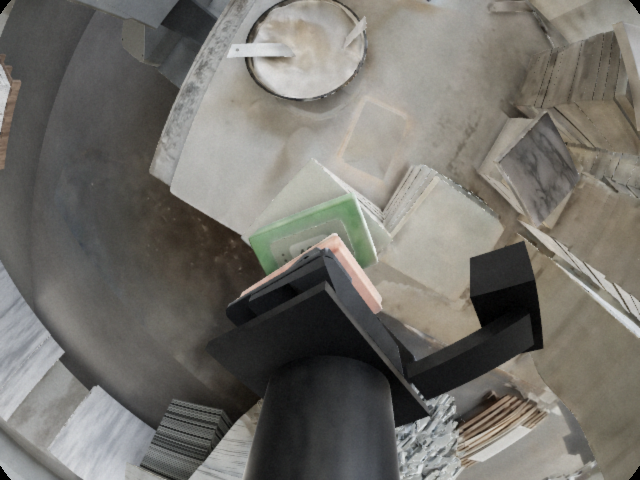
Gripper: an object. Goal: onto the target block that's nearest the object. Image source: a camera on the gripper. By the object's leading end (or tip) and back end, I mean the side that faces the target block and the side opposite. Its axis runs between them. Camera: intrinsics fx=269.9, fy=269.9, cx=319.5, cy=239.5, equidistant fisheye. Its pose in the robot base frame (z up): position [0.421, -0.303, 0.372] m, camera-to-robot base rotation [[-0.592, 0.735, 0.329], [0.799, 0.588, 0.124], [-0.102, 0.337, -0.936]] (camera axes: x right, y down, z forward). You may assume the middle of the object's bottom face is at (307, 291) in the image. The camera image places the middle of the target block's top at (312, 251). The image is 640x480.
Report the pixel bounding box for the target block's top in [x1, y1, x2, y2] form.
[246, 197, 379, 296]
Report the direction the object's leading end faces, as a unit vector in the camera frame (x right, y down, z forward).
[0.00, -0.35, 0.94]
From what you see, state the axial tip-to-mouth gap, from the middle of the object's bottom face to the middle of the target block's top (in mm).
8.3
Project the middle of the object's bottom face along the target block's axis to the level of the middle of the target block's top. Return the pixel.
(309, 286)
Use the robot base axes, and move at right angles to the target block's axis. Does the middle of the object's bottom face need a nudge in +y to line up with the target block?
No
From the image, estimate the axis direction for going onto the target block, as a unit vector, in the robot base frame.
[0.00, 0.00, -1.00]
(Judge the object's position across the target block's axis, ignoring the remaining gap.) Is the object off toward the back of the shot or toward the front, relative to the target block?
Toward the back
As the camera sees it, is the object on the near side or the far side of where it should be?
the far side
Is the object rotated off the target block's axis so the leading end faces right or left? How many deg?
5.8° left
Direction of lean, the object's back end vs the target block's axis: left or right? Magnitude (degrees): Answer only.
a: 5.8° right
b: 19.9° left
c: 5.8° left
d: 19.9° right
a
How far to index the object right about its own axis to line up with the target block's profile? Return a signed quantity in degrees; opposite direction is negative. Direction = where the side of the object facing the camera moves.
12.6
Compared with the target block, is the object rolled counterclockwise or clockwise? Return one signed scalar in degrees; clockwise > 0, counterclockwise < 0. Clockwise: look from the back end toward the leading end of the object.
-12.6
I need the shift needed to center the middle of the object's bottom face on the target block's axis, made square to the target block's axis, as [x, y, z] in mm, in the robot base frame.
[-27.8, -17.2, 0.0]
